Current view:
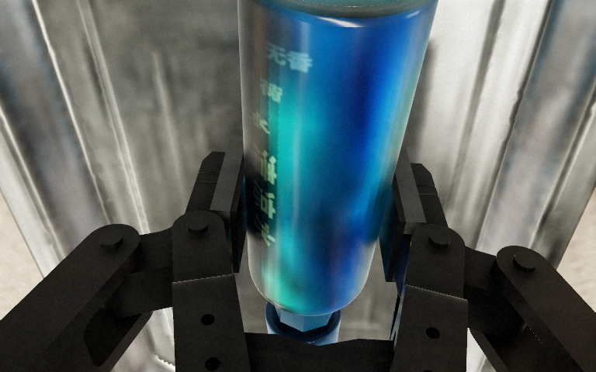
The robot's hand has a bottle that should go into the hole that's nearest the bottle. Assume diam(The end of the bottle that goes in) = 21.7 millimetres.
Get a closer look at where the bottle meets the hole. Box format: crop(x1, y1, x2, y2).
crop(250, 80, 520, 350)
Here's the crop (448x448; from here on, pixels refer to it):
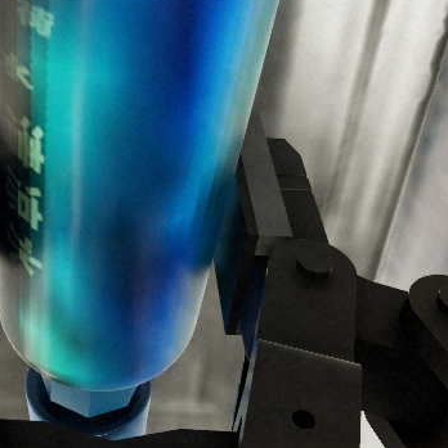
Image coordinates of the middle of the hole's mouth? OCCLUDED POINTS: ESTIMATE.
x=88, y=380
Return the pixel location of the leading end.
x=90, y=369
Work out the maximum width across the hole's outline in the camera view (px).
108
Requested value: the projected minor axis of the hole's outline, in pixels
88
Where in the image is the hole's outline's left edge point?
x=33, y=381
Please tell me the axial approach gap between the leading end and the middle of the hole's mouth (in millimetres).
6.3
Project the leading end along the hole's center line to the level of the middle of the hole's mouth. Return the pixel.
x=90, y=387
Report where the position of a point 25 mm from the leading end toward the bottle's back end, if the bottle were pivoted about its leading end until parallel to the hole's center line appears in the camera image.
x=90, y=292
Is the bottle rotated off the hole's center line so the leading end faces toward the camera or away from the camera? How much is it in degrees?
7° away
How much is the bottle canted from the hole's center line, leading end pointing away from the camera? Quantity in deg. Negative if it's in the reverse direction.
7
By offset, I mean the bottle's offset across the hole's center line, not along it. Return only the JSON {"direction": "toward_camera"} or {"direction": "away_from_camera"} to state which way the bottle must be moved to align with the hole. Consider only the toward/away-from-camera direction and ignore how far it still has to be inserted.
{"direction": "away_from_camera"}
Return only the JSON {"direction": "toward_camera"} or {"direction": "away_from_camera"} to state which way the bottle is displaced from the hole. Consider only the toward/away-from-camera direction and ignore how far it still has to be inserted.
{"direction": "toward_camera"}
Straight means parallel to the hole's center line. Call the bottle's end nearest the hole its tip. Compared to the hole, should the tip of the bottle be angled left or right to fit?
Right.
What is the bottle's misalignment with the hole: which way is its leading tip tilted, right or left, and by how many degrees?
Left, 3 degrees
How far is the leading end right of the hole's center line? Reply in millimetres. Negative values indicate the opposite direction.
0.5
